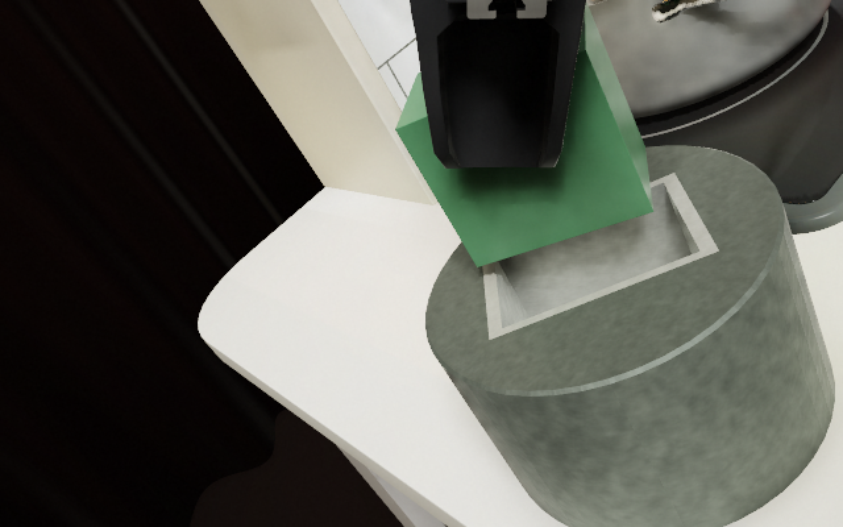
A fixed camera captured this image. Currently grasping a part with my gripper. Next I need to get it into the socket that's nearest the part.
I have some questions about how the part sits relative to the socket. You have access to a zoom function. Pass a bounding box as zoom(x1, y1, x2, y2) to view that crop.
zoom(400, 20, 830, 450)
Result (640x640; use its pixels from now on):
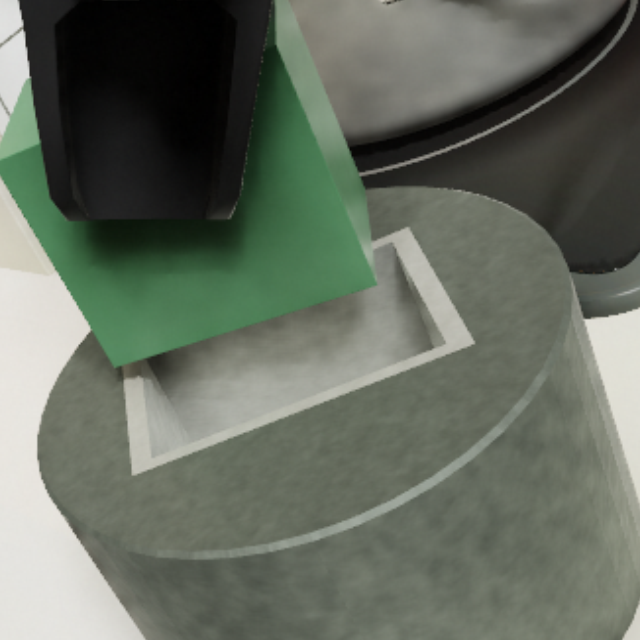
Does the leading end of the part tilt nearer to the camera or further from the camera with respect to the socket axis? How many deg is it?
0°
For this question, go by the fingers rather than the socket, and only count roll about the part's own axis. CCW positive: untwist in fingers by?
+7°
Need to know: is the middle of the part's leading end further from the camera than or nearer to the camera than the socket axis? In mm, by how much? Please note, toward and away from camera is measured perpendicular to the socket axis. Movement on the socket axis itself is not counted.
Further, 13.9 mm
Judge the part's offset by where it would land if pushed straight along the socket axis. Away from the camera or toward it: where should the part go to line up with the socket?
Toward it
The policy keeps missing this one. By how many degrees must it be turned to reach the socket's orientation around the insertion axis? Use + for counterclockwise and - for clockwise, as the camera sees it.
10°
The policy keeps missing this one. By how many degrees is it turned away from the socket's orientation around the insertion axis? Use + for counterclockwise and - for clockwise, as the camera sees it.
-10°
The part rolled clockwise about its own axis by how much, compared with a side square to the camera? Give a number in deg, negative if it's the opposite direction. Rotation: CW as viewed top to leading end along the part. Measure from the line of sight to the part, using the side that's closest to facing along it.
15
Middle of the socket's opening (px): [276, 346]
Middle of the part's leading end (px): [241, 277]
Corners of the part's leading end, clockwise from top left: [130, 270], [365, 188], [377, 285], [114, 368]
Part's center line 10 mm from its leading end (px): [214, 223]
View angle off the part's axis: 59°
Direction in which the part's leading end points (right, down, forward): [0.47, 0.74, 0.49]
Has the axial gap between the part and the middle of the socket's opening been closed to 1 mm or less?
No
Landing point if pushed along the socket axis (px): [251, 299]
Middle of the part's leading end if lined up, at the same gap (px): [265, 322]
